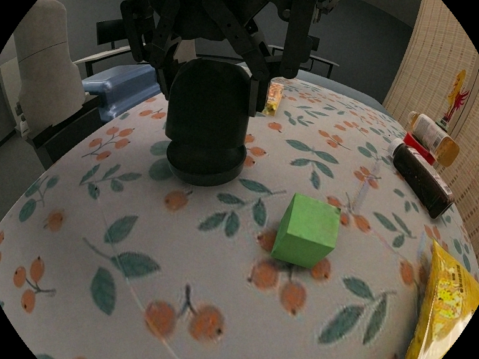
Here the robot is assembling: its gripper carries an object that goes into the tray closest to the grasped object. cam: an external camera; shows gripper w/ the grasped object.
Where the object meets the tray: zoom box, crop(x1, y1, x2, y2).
crop(130, 0, 350, 220)
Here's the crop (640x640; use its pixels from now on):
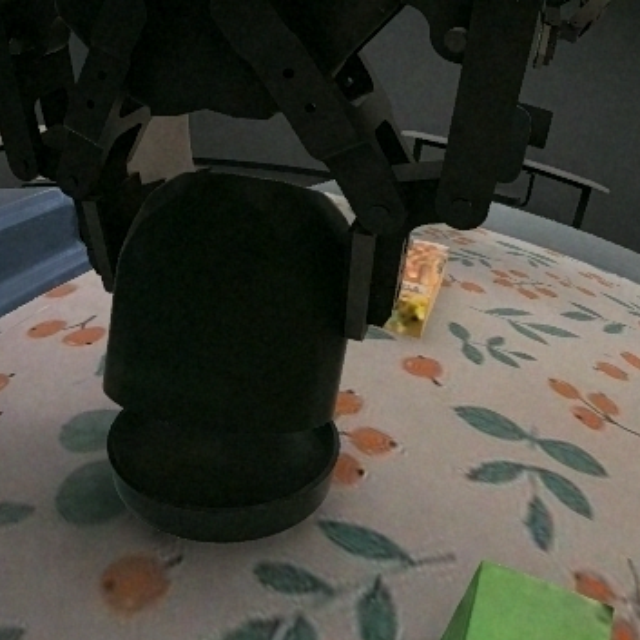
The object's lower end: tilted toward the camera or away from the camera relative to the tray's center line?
toward
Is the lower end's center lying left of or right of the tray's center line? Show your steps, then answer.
Lower end at (219, 390), tray at (223, 431)
Gap along the axis ≈ 19.5 mm
Pushed straight in, it lands at (219, 438)
Its miss has a component of 4.6 px left
Scale that way ≈ 2.82 px/mm
Offset = 4.6 / 2.82 = 1.6 mm
Answer: left
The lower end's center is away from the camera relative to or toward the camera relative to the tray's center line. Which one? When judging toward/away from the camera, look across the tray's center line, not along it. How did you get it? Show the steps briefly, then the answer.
Lower end at (219, 390), tray at (223, 431)
Gap along the axis ≈ 19.5 mm
Pushed straight in, it lands at (219, 438)
Its miss has a component of 6.9 px toward the camera
Scale that way ≈ 1.65 px/mm
Offset = 6.9 / 1.65 = 4.2 mm
Answer: toward
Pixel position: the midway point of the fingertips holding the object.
(237, 300)
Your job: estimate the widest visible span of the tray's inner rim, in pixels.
220 px
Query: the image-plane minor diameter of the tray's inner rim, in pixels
131 px
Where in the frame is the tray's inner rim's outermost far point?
(224, 376)
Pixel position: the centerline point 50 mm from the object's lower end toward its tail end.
(243, 239)
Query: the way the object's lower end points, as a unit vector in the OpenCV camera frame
[-0.19, 0.86, 0.47]
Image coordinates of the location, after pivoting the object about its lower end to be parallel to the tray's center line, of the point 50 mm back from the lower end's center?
(225, 243)
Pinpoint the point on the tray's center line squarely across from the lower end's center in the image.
(224, 384)
